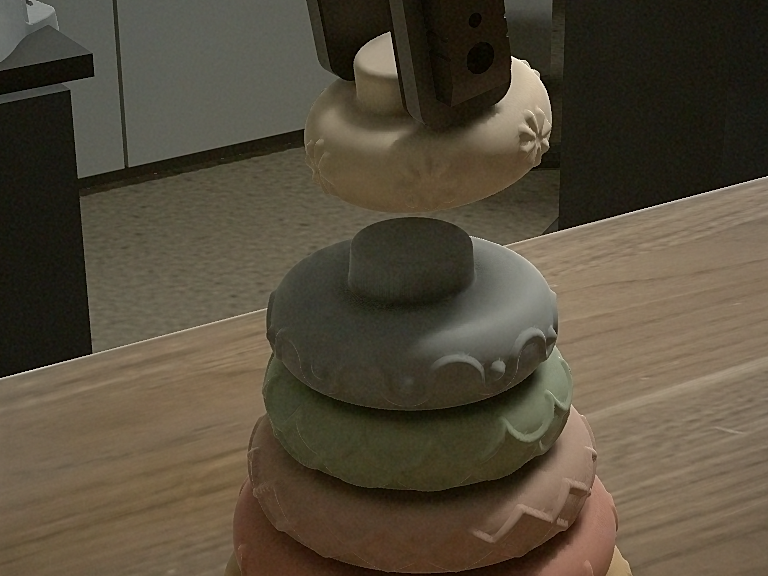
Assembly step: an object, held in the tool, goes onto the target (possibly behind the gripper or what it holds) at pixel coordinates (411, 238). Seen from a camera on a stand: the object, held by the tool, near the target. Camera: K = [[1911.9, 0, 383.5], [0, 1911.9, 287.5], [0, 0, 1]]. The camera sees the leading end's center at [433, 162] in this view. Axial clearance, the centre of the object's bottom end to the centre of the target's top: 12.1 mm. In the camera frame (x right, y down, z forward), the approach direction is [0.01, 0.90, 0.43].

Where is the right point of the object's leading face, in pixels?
[543, 147]
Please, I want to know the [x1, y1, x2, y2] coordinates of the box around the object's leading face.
[325, 110, 543, 219]
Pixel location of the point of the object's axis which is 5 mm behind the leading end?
[430, 141]
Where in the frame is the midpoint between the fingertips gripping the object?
[410, 55]
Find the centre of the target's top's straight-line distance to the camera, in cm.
39.9 cm
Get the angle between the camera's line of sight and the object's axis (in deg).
62 degrees
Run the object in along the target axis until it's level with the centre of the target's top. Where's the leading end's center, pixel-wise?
[433, 215]
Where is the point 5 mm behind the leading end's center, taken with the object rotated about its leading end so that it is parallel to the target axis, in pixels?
[433, 140]
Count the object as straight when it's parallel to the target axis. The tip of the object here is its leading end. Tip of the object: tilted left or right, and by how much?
Right by 9°
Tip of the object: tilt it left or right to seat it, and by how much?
Left by 9°
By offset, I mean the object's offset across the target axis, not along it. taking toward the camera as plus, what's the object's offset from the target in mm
-12.3 mm
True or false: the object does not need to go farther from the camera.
True
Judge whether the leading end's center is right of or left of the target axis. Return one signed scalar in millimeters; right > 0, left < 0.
4.6
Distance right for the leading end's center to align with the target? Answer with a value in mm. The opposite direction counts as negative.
-4.6
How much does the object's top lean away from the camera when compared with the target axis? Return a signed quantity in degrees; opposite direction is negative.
-6
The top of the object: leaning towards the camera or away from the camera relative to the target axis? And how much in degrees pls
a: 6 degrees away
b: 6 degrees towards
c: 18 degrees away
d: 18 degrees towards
b
